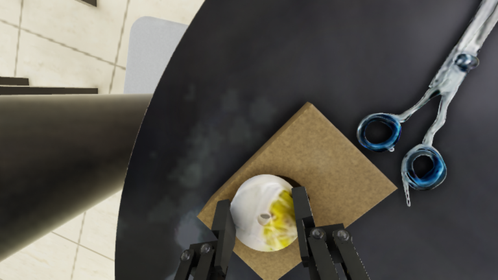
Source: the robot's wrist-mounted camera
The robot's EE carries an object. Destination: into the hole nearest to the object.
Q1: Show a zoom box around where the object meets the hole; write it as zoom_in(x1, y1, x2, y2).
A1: zoom_in(180, 130, 330, 280)
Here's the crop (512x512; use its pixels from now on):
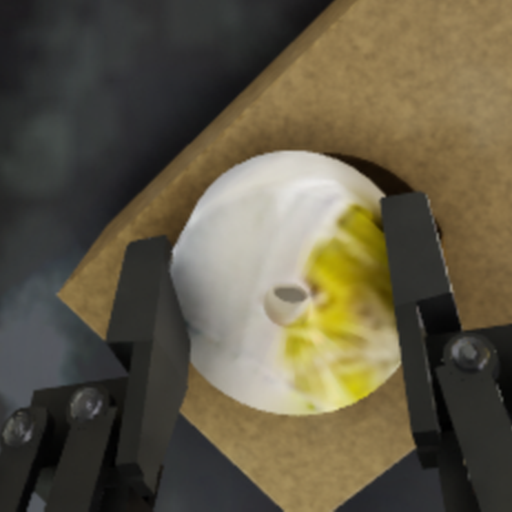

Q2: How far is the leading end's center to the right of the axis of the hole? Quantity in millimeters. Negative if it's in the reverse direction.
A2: -6

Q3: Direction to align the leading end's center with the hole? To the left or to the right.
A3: Right
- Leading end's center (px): (297, 255)
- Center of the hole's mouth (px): (330, 260)
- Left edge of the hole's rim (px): (218, 241)
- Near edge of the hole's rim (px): (345, 153)
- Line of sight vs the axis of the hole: 27°
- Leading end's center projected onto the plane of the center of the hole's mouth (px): (298, 252)
